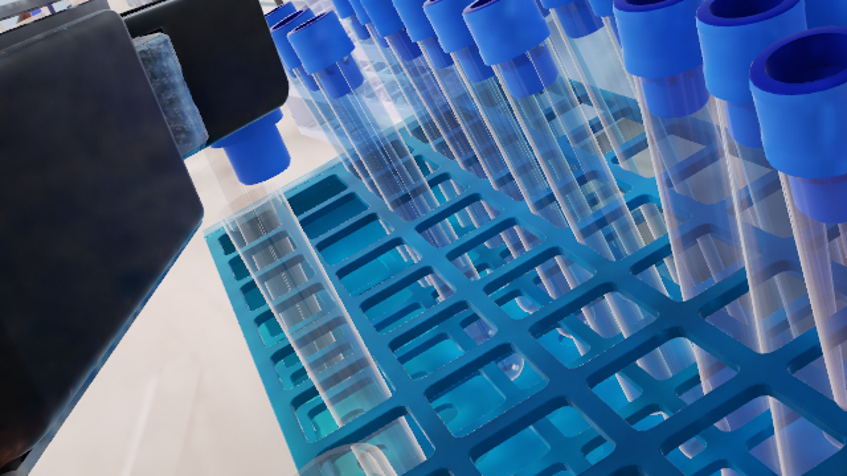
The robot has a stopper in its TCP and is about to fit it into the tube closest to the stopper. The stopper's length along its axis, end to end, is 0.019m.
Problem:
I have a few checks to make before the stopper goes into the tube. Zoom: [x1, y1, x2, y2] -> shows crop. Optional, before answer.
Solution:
[160, 70, 360, 270]
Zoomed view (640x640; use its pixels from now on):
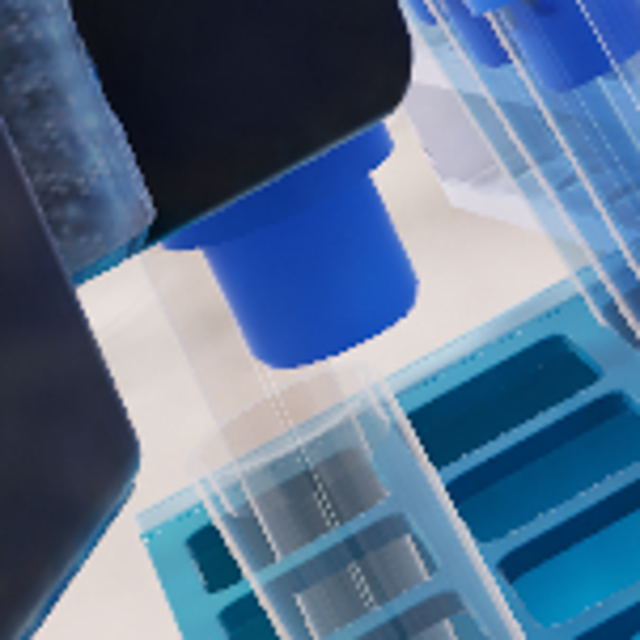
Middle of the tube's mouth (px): [282, 419]
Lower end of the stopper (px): [342, 332]
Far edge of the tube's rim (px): [270, 396]
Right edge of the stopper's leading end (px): [426, 293]
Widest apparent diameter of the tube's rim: 184 px
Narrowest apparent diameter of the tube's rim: 53 px
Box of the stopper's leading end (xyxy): [257, 289, 427, 375]
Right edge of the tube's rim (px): [364, 375]
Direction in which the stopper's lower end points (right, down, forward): [0.36, 0.86, 0.35]
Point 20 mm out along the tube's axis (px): [98, 94]
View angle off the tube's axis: 73.4°
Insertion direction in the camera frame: [0.41, 0.83, 0.39]
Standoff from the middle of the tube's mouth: 2.3 mm
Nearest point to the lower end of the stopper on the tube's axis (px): [262, 384]
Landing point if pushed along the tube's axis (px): [361, 367]
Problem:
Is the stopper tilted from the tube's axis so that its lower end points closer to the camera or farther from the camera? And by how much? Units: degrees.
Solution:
Closer, 2.0°
